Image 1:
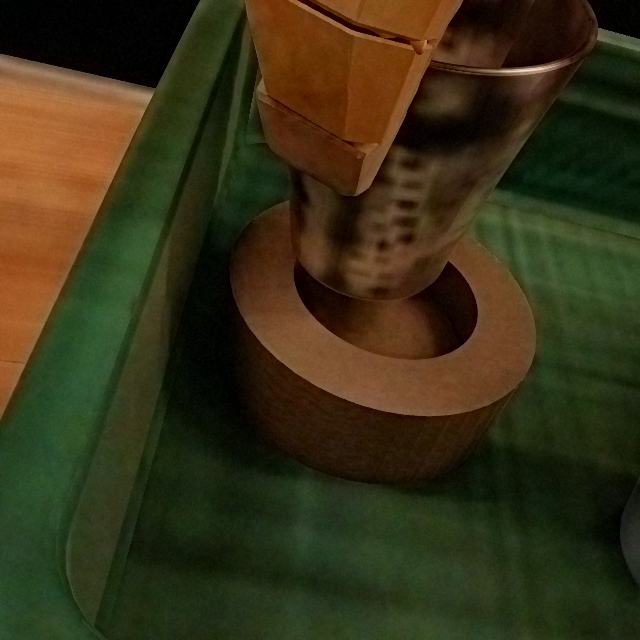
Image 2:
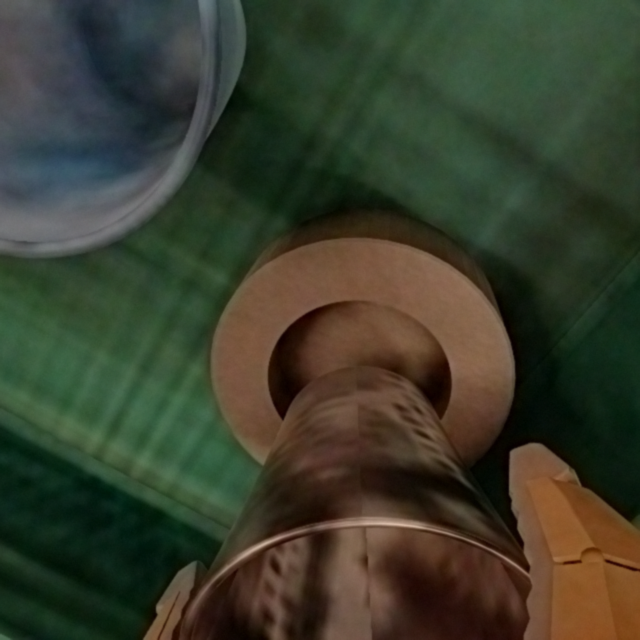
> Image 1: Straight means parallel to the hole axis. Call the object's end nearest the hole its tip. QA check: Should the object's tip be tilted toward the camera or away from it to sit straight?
The tip should be tilted 4° toward the camera.

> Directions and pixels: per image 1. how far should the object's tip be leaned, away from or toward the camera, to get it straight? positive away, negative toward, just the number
-4°

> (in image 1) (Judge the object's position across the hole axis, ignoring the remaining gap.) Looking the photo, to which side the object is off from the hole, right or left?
Left

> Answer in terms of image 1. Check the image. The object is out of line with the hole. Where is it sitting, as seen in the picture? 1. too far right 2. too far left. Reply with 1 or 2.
2

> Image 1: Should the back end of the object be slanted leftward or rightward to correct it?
It should be slanted rightward.

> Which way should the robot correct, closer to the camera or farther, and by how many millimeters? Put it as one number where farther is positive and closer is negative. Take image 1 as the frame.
-8 mm

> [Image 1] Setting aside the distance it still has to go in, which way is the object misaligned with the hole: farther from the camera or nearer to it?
Farther
